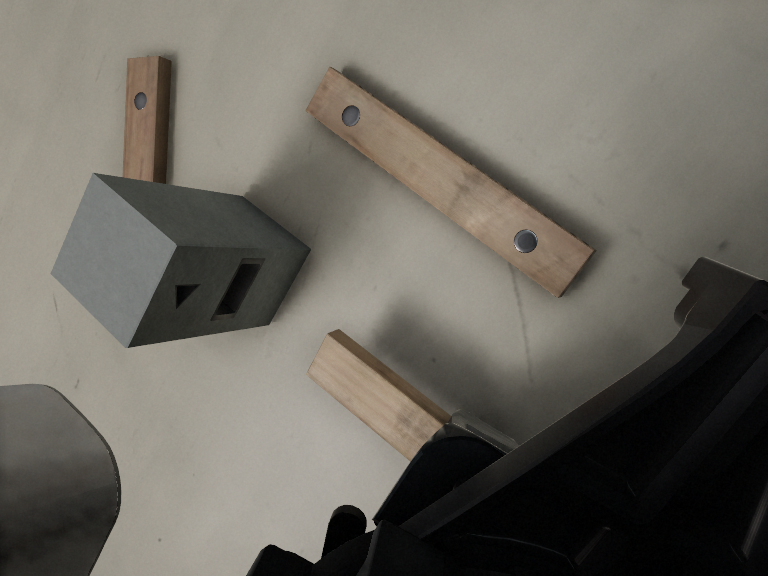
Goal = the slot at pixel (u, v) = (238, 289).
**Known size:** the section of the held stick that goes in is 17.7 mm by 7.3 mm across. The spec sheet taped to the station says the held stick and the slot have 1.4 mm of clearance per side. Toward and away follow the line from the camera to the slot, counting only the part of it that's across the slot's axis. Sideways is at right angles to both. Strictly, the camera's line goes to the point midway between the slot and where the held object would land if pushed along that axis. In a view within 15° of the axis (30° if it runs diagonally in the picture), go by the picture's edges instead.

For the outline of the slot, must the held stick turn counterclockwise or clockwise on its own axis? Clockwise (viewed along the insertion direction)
Clockwise
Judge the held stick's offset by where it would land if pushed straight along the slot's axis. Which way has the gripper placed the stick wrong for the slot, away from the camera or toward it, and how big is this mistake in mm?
Away from the camera, 9.9 mm.
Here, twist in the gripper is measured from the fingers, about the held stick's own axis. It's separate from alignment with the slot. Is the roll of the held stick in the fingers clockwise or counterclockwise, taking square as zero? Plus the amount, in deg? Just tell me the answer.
8.3° counterclockwise
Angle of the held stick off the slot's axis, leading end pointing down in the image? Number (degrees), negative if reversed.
1.2
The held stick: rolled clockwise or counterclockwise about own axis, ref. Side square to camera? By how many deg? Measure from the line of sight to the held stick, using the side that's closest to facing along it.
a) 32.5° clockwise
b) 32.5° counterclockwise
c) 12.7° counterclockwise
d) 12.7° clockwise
b
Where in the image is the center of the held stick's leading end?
[321, 351]
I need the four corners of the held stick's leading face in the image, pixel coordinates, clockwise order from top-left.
[326, 332], [338, 327], [317, 368], [305, 374]
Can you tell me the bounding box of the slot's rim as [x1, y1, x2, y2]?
[214, 263, 261, 315]
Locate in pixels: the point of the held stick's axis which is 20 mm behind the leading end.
[367, 388]
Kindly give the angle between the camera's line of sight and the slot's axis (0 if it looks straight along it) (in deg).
60.0
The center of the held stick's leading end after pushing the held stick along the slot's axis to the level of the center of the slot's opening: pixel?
[253, 293]
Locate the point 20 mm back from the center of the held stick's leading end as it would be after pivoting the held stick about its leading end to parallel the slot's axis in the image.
[366, 389]
